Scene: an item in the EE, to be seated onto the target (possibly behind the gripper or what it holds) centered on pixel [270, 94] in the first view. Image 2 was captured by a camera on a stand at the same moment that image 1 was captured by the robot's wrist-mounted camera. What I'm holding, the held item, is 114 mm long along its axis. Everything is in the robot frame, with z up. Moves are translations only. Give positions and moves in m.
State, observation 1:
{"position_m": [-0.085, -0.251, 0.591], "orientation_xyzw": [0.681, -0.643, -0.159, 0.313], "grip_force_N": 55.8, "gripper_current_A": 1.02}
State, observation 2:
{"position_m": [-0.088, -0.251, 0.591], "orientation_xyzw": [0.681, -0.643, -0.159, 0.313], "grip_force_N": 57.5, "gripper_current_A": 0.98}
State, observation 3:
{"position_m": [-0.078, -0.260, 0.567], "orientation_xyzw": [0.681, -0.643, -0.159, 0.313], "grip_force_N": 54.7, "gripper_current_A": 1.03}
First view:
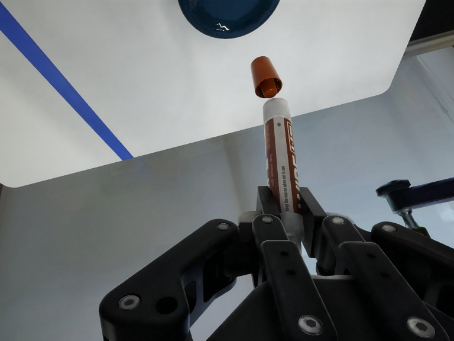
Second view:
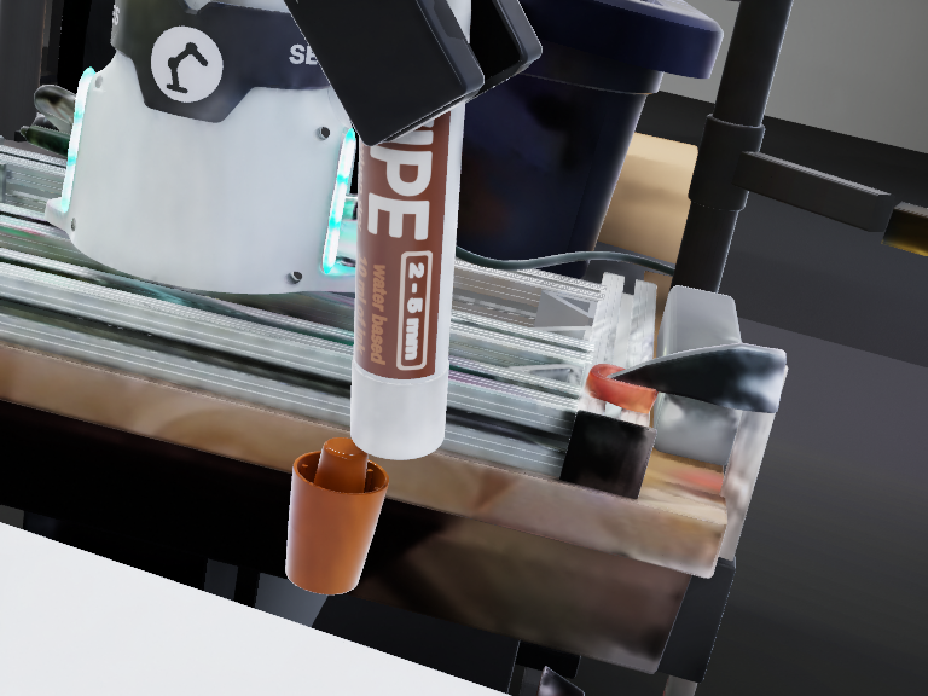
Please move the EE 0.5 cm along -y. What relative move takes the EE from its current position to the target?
[0.000, -0.005, 0.000]

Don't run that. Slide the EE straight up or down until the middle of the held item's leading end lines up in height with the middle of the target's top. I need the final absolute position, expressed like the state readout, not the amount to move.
[-0.078, -0.260, 0.563]

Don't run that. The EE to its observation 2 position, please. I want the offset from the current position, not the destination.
[-0.010, 0.009, 0.024]
